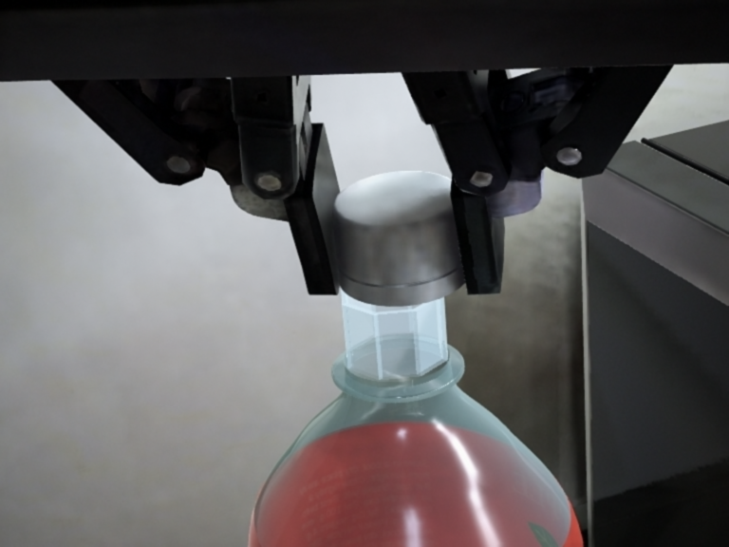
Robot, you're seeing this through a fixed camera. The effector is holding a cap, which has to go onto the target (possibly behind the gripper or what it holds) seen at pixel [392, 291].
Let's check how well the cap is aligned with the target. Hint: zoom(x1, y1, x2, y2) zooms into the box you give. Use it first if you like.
zoom(310, 120, 530, 340)
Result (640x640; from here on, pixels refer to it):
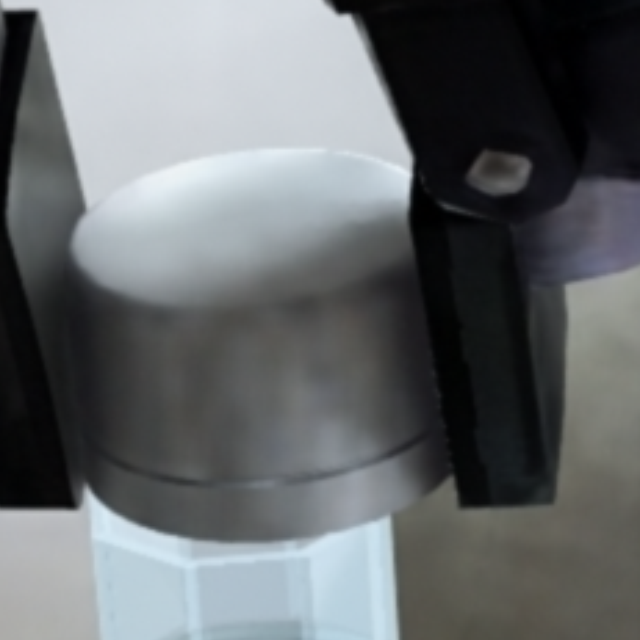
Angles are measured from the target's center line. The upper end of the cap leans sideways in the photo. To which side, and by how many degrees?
Left, 2°
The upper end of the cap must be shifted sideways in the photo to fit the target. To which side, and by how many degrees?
Right, 2°
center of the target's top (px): [238, 497]
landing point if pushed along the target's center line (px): [280, 514]
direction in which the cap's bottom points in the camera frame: [0.11, 0.88, 0.47]
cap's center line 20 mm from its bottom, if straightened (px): [259, 217]
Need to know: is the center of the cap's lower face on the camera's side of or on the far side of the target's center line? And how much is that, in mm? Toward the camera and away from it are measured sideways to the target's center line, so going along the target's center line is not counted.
camera's side, 3.8 mm
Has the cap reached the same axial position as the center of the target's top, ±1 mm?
no
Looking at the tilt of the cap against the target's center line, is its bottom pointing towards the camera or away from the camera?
away
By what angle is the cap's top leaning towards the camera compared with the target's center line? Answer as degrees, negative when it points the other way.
4
